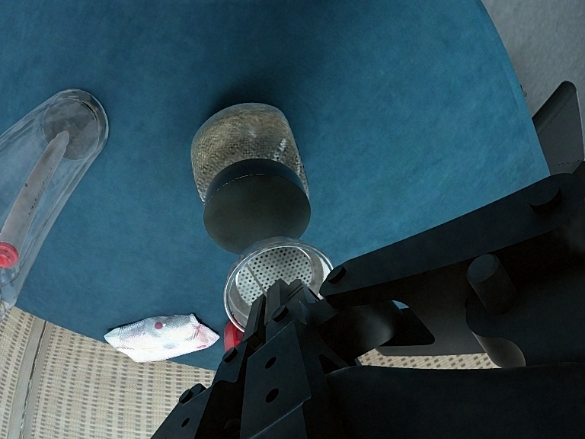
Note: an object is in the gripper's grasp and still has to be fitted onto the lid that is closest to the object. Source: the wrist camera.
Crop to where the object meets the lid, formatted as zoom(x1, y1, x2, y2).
zoom(150, 130, 430, 410)
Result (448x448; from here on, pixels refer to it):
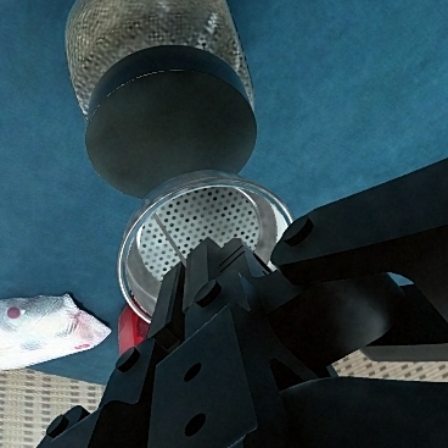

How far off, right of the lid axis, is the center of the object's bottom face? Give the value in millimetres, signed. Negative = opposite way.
4

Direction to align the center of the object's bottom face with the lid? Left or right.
Left

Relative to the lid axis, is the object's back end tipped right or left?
Right

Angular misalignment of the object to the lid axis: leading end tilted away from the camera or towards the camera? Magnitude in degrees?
Away, 21.1°

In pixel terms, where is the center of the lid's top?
x=172, y=143

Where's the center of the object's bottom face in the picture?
x=200, y=240

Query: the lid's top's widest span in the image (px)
173 px

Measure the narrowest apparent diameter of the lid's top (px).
132 px

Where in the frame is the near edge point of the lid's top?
x=161, y=70

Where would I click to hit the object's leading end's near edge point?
x=186, y=173

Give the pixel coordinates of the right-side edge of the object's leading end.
x=270, y=223

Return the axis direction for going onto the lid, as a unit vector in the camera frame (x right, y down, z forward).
[-0.17, -0.65, 0.74]

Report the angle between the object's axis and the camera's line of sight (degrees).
33.0°

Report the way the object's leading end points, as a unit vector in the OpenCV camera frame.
[-0.28, -0.31, 0.91]

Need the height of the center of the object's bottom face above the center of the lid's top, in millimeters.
46 mm

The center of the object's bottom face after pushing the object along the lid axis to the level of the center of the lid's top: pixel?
x=183, y=138
